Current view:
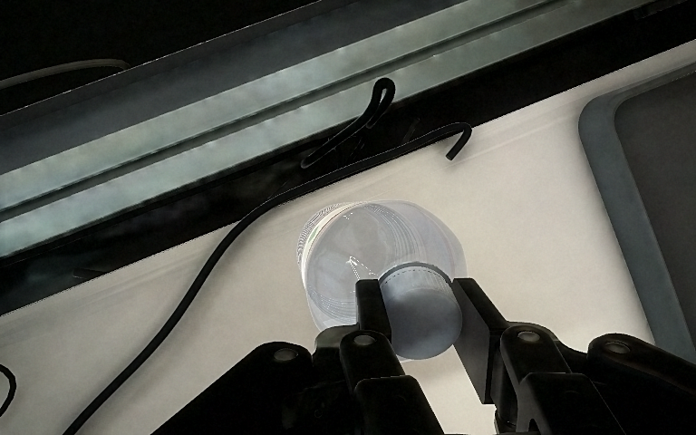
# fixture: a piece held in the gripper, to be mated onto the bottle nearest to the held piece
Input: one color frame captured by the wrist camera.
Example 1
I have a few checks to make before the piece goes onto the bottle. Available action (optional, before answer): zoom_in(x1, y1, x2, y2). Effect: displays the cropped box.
zoom_in(340, 250, 470, 380)
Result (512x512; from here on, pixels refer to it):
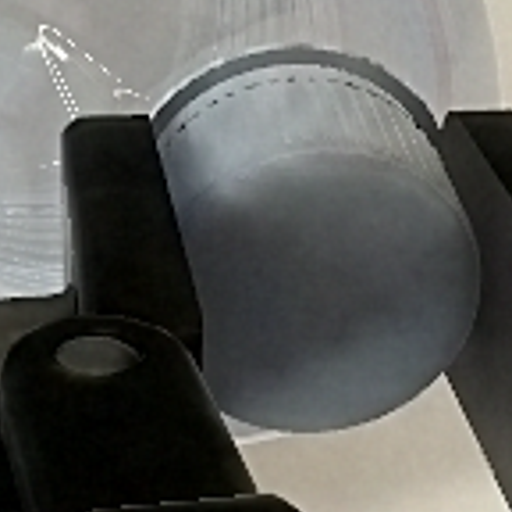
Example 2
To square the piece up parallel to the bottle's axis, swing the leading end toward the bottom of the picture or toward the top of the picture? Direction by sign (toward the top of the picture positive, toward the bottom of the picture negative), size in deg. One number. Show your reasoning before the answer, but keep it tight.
Leading end at [284, 190]
10 mm back along its center line: [304, 254]
If it were straight, that would be at [315, 212]
The difference has a component of 43.1 px toward the bottom of the picture
At about 12.77 px/mm, that's 43.1 / 12.77 = 3.4 mm
Its rear end leans asin(3.4 / 10) = 20° that way, so its leading end points toward the top of the picture
=> -20
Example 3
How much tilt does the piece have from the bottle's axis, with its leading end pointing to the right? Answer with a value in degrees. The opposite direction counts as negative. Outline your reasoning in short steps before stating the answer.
Leading end at [284, 190]
10 mm back along its center line: [304, 254]
If it were straight, that would be at [315, 212]
The difference has a component of 9.1 px to the left
At about 12.42 px/mm, that's 9.1 / 12.42 = 0.7 mm
Its rear end leans asin(0.7 / 10) = 4° that way, so its leading end points to the right
=> 4
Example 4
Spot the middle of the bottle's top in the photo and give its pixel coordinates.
[266, 180]
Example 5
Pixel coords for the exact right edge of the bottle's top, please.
[401, 177]
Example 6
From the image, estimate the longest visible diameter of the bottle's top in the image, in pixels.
279 px
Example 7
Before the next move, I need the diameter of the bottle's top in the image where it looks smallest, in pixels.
266 px
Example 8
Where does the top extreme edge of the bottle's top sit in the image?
[267, 40]
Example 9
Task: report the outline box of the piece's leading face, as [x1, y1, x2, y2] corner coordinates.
[119, 39, 447, 332]
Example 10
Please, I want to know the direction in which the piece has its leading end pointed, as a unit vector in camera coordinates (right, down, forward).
[-0.04, -0.36, 0.93]
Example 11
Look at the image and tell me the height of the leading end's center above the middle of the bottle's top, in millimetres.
5.7 mm
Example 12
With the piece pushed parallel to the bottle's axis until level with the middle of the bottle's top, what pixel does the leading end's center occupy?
[267, 178]
